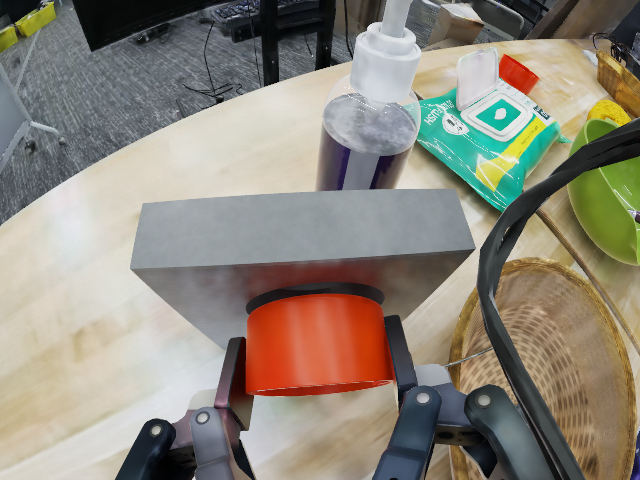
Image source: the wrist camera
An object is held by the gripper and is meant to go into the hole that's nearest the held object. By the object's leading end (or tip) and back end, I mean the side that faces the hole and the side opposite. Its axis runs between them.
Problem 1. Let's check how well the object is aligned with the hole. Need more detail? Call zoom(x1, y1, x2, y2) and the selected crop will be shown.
zoom(200, 250, 430, 480)
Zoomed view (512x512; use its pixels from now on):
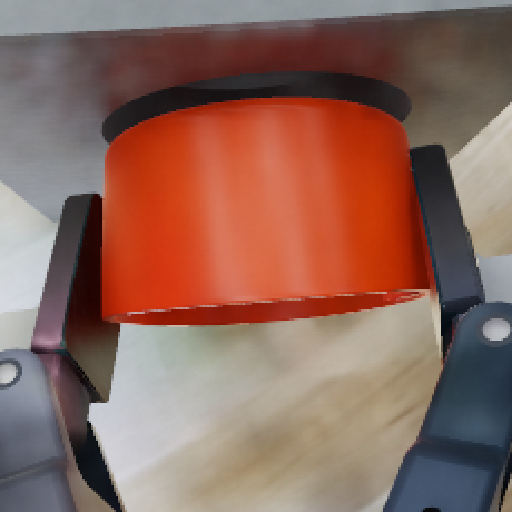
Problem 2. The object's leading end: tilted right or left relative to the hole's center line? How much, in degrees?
0°
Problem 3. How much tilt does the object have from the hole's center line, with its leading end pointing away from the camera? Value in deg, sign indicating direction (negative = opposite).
1
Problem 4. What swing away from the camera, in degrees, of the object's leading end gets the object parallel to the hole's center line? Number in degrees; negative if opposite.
-1
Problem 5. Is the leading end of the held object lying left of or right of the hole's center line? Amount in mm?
0.6 mm left
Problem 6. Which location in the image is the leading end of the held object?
(256, 146)
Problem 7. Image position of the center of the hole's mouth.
(257, 128)
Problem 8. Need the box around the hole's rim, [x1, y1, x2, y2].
[102, 71, 411, 167]
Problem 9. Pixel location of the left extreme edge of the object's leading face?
(110, 156)
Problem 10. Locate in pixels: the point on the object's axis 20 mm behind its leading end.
(264, 245)
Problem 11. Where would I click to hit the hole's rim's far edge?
(260, 166)
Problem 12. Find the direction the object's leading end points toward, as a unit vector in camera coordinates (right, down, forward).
[-0.08, -0.86, 0.50]
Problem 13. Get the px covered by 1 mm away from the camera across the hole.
1.4
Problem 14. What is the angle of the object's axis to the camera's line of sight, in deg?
73
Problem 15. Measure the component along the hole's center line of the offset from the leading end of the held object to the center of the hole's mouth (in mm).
3.5
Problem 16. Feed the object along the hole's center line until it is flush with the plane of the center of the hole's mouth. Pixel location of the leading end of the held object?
(254, 130)
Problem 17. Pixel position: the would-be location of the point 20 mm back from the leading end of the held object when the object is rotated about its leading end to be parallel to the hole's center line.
(265, 245)
